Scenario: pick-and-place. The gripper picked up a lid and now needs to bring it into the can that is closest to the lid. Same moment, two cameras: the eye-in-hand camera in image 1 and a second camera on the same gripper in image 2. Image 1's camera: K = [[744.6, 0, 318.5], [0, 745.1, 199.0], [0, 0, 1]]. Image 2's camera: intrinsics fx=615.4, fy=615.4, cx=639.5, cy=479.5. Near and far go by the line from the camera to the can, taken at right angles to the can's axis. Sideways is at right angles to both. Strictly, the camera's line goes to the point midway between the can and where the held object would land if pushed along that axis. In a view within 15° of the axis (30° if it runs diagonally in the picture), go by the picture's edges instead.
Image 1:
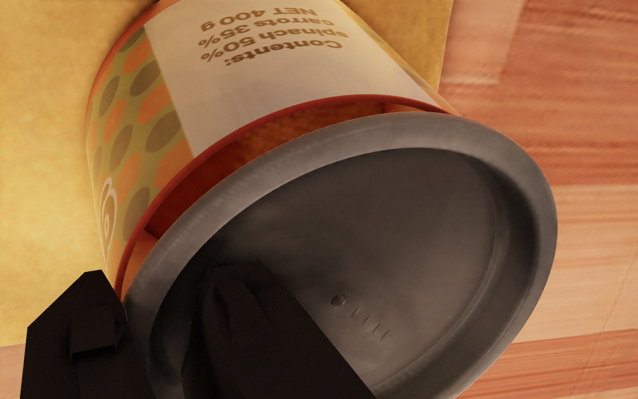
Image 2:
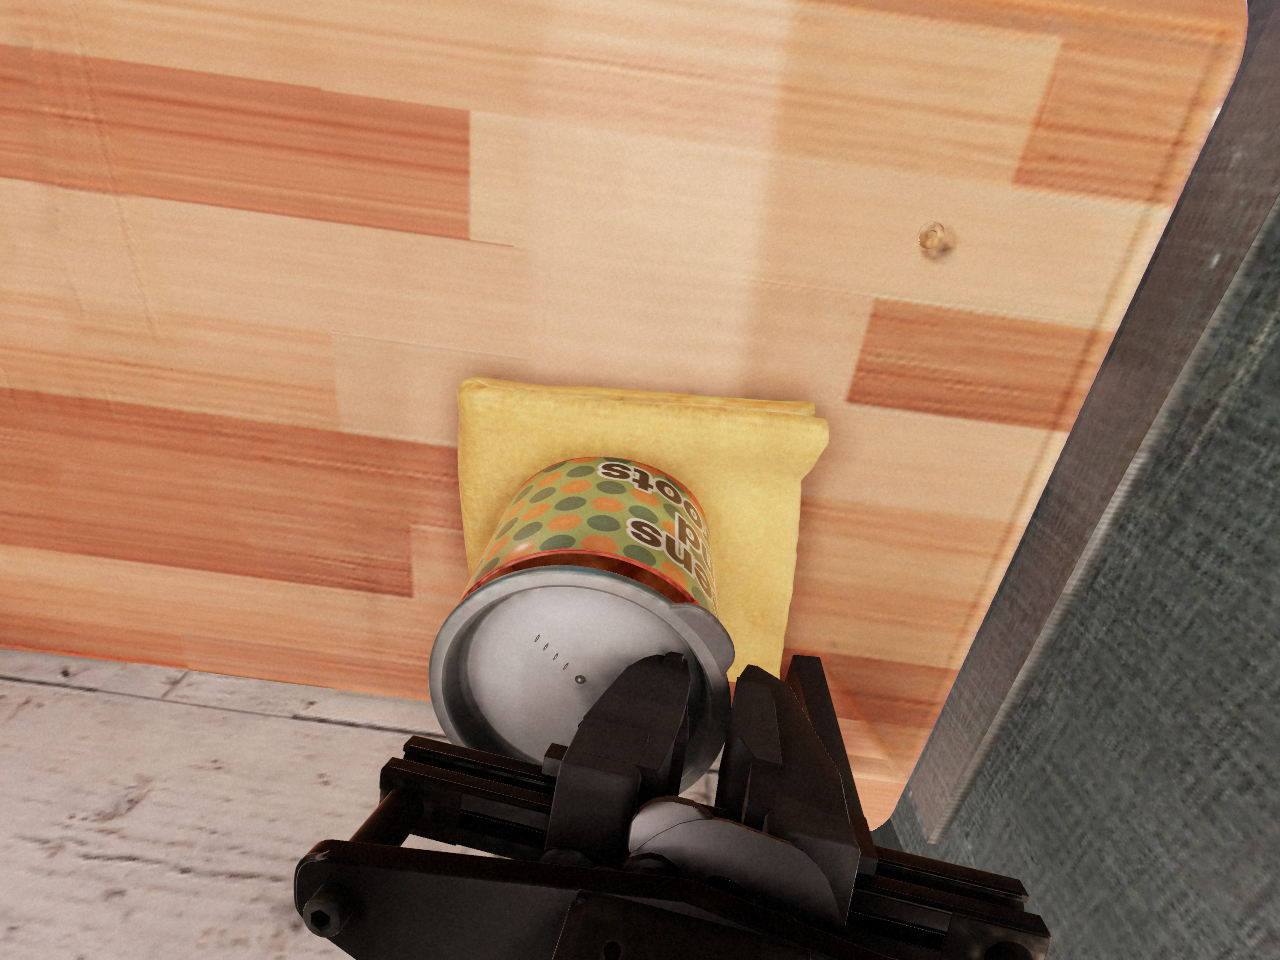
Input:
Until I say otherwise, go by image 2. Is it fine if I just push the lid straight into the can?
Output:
Not yet. Swing the lid's tail end 4° to the right and 3° away from the viewer, pivoting on its leading end. Move the lid 1.6 mm toward the viewer. Then guide it straight in.
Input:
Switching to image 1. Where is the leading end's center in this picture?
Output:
(337,292)
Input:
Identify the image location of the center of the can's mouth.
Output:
(329,287)
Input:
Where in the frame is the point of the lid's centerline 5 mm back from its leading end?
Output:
(350,316)
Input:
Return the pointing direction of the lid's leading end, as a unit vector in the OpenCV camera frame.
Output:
[-0.37, -0.58, 0.72]
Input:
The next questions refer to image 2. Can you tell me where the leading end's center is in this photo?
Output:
(581,683)
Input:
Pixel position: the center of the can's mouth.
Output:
(583,667)
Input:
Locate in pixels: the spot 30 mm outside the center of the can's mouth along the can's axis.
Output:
(561,782)
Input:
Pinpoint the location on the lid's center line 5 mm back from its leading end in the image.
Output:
(577,698)
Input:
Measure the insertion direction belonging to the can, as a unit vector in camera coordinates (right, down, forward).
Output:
[0.05, -0.43, 0.90]
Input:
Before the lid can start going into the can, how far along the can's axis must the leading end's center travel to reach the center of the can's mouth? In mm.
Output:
3.2 mm
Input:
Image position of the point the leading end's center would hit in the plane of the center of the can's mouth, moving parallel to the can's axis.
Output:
(583,672)
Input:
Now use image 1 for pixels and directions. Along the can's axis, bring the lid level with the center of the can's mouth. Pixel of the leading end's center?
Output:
(329,278)
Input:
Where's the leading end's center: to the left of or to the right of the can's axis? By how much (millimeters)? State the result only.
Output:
0.7 mm right
